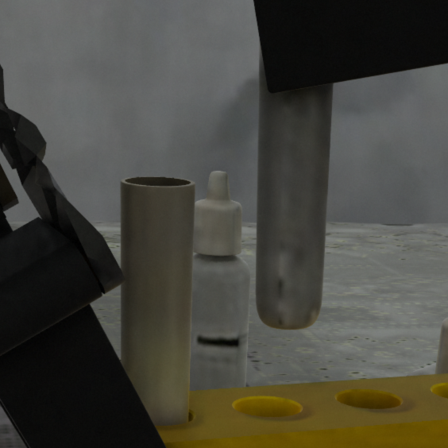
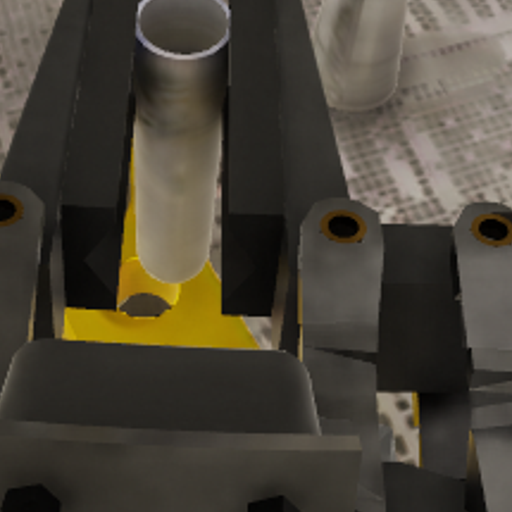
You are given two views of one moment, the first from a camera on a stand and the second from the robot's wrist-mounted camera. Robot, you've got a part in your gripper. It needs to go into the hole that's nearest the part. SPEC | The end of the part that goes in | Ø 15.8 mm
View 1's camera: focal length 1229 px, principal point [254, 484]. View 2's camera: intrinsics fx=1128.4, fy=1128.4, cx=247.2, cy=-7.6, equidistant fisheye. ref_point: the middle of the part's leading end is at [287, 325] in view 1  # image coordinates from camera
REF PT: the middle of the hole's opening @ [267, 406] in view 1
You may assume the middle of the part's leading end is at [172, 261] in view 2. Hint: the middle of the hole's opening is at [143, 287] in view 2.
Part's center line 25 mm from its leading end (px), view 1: [291, 219]
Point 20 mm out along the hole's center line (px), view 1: [271, 324]
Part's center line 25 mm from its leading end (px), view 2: [175, 196]
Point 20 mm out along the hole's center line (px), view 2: [143, 243]
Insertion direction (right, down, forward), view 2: [-0.07, 0.69, 0.72]
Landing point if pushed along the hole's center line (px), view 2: [171, 300]
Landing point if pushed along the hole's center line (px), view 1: [283, 399]
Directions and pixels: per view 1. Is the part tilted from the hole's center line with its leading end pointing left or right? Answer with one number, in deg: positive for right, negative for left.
1
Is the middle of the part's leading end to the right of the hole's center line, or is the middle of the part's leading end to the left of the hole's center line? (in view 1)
Right
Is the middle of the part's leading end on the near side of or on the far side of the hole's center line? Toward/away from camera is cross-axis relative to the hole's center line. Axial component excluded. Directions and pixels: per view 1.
Far side
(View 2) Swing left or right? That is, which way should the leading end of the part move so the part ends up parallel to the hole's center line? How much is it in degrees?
0 deg
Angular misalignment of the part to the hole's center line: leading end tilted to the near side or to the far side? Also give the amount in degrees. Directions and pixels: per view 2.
1 deg to the near side
